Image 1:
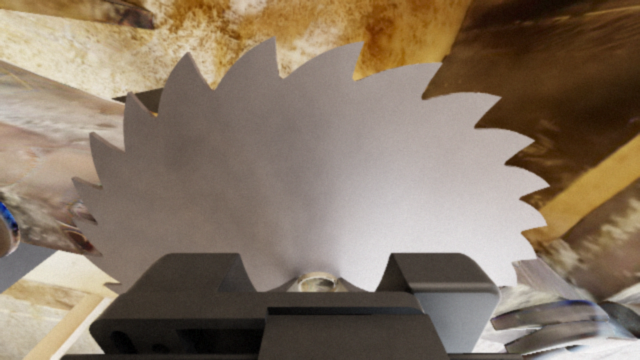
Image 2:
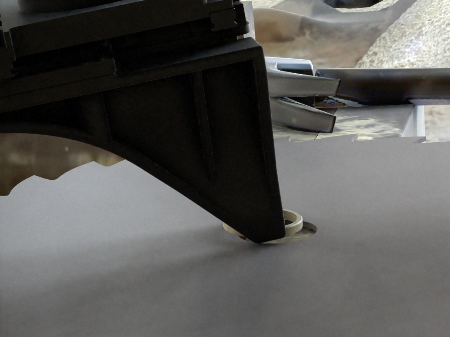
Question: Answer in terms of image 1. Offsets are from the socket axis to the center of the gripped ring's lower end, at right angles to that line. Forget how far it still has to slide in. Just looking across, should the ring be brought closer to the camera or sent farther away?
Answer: farther away
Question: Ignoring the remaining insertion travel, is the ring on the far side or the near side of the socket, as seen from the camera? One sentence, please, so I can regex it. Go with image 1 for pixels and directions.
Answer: It is on the near side.
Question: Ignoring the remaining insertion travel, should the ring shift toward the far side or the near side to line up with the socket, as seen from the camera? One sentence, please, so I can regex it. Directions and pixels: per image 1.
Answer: It should shift toward the far side.
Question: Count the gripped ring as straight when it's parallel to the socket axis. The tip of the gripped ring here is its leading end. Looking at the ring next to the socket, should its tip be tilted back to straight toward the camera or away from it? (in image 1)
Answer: Its tip should be tilted back away from the camera.
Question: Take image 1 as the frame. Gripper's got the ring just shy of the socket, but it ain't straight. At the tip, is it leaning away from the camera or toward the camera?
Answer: Toward
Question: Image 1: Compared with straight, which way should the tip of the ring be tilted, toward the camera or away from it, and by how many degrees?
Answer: Away from the camera, 3°
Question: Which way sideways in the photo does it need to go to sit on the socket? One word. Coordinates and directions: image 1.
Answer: left
